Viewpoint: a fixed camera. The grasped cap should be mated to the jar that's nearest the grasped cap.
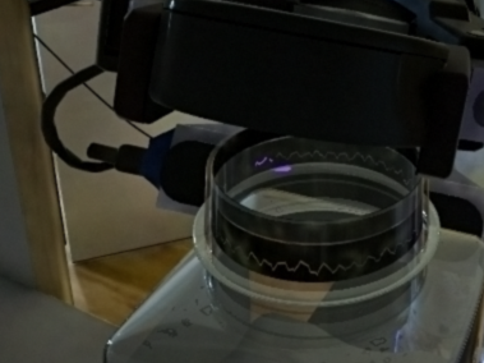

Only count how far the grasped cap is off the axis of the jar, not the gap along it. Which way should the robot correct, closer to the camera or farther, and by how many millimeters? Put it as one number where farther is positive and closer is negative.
+13.7 mm

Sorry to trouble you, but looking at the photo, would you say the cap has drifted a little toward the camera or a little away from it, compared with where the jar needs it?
toward

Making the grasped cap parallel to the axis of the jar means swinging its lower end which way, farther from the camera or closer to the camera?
Farther

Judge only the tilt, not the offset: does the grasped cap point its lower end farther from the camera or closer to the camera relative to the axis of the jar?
Closer

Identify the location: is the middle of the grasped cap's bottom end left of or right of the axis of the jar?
Left

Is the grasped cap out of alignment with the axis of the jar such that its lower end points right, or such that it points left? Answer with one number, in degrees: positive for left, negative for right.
9.8
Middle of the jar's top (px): [319, 161]
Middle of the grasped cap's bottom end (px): [294, 117]
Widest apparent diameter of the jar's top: 223 px
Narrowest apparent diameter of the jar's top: 113 px
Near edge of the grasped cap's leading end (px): [302, 138]
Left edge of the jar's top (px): [205, 162]
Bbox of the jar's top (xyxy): [206, 111, 428, 224]
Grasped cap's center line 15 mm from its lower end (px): [307, 41]
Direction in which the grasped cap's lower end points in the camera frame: [-0.18, 0.98, 0.05]
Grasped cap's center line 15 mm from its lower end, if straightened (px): [294, 46]
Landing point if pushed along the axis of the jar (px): [295, 195]
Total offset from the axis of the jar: 14.6 mm
